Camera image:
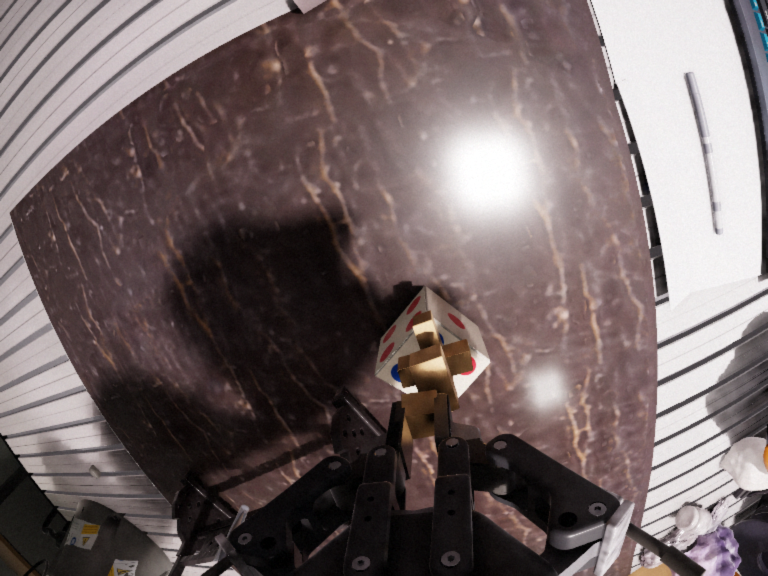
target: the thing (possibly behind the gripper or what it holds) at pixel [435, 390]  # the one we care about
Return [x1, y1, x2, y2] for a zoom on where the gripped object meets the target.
[350, 310, 500, 460]
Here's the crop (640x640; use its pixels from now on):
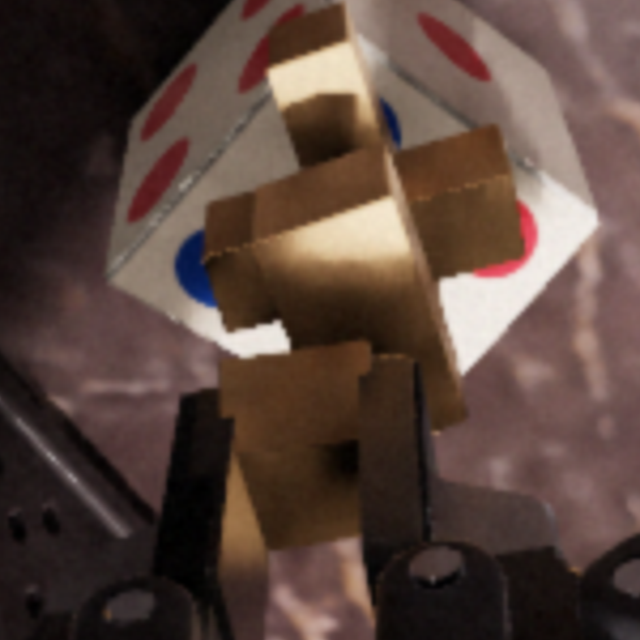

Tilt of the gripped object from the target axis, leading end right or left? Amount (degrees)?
1° left

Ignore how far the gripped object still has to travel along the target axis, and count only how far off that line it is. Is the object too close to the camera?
No.

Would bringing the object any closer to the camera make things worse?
No

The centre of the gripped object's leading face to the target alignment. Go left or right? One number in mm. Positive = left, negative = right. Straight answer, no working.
-6.8

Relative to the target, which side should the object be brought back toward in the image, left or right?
Right

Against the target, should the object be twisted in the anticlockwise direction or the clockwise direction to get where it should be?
anticlockwise

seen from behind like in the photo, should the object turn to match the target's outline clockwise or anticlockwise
anticlockwise

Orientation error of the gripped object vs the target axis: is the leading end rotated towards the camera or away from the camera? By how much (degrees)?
15° towards

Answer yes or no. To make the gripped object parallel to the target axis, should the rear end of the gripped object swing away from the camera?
no
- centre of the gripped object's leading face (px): (311, 397)
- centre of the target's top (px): (364, 341)
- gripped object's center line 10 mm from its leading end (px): (314, 463)
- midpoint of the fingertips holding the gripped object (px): (314, 440)
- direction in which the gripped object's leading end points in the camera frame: [0.03, -0.55, 0.83]
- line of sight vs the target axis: 34°
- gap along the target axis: 5.7 mm
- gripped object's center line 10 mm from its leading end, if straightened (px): (312, 447)
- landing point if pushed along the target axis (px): (310, 370)
